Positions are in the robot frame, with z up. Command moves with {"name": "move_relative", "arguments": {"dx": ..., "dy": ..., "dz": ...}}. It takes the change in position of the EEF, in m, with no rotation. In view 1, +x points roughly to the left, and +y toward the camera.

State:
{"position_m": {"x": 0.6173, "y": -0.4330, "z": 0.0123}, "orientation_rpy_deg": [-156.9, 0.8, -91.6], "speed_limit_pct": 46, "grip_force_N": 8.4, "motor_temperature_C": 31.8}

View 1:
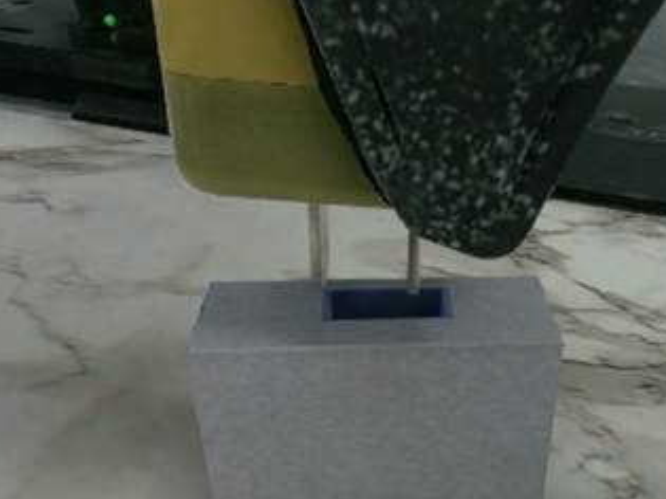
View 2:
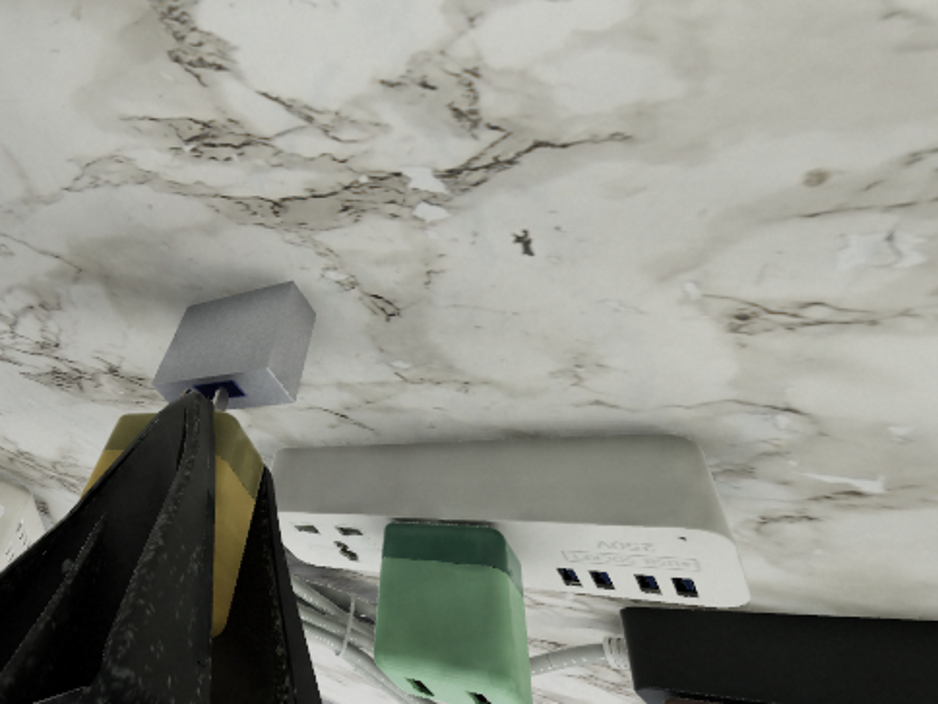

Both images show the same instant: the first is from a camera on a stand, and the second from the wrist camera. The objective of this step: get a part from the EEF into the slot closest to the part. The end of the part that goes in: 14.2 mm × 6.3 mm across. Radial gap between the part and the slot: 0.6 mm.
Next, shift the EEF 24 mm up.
{"name": "move_relative", "arguments": {"dx": 0.0000, "dy": 0.0000, "dz": 0.0240}}
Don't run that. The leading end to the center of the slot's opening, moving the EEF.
{"name": "move_relative", "arguments": {"dx": -0.0026, "dy": 0.0023, "dz": -0.0016}}
